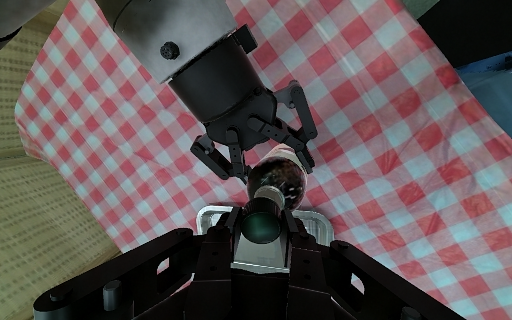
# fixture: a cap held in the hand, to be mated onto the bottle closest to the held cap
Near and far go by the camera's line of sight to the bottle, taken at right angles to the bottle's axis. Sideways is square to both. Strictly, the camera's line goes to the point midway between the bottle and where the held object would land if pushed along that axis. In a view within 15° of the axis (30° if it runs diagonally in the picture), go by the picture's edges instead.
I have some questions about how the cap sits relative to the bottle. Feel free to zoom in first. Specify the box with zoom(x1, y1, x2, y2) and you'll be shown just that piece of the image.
zoom(220, 150, 320, 250)
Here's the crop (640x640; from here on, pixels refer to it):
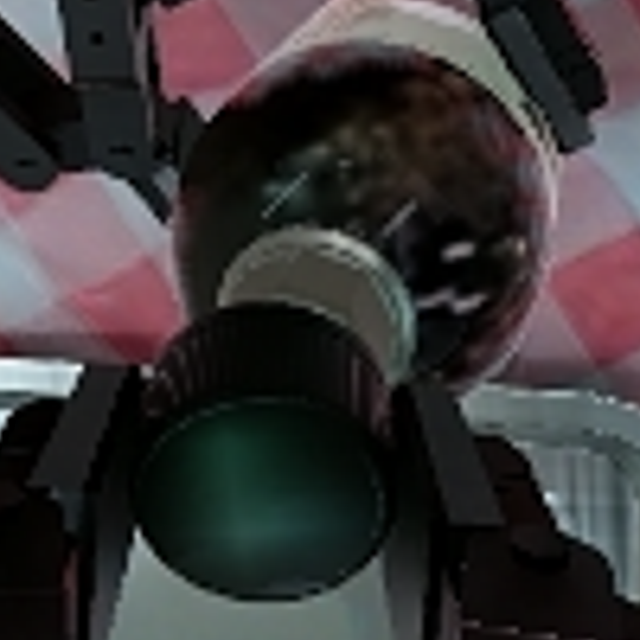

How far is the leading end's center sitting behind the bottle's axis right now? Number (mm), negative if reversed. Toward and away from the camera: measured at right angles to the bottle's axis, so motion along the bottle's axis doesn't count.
-3

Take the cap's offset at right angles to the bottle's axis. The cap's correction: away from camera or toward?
Away from the camera.

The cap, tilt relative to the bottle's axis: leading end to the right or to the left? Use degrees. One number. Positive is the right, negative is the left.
-14

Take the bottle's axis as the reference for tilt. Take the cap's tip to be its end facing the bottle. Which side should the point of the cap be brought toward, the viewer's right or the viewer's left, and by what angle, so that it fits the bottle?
The viewer's right, 14°

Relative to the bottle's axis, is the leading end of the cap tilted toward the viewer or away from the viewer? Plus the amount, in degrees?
4° toward

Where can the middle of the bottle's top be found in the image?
[291, 370]

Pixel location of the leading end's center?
[267, 406]

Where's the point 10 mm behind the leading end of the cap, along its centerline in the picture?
[264, 461]

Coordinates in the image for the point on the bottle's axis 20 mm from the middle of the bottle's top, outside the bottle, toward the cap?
[256, 445]

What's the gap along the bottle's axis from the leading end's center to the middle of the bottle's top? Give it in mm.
17 mm

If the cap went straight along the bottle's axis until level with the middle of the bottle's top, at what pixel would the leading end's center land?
[296, 347]
